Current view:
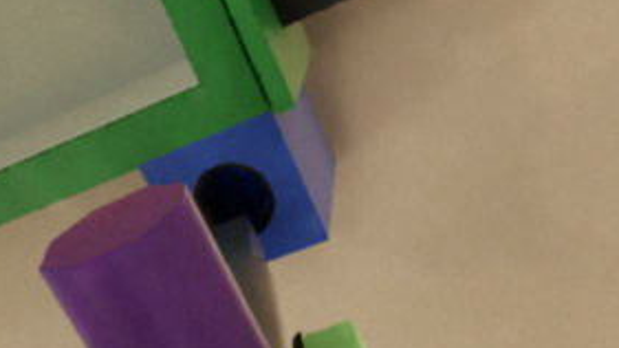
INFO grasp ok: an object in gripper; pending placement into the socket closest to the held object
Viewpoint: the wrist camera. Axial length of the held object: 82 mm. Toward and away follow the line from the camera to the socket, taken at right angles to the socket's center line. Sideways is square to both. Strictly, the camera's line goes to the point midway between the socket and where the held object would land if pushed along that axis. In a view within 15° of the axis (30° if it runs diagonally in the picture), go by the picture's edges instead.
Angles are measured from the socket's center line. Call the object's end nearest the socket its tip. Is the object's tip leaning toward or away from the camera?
It's leaning away from the camera.

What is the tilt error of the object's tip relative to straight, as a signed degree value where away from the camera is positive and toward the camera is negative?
+5°

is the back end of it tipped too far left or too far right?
right

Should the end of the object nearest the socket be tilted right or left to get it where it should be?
right

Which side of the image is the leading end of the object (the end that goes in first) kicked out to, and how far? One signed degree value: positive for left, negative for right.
9°

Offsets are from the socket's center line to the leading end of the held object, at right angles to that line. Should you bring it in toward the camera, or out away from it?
In toward the camera

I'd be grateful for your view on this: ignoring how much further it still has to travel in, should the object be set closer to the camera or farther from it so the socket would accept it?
closer

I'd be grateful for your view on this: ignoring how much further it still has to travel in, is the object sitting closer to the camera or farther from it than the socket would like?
farther

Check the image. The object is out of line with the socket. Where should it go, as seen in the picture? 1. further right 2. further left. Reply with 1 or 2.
2
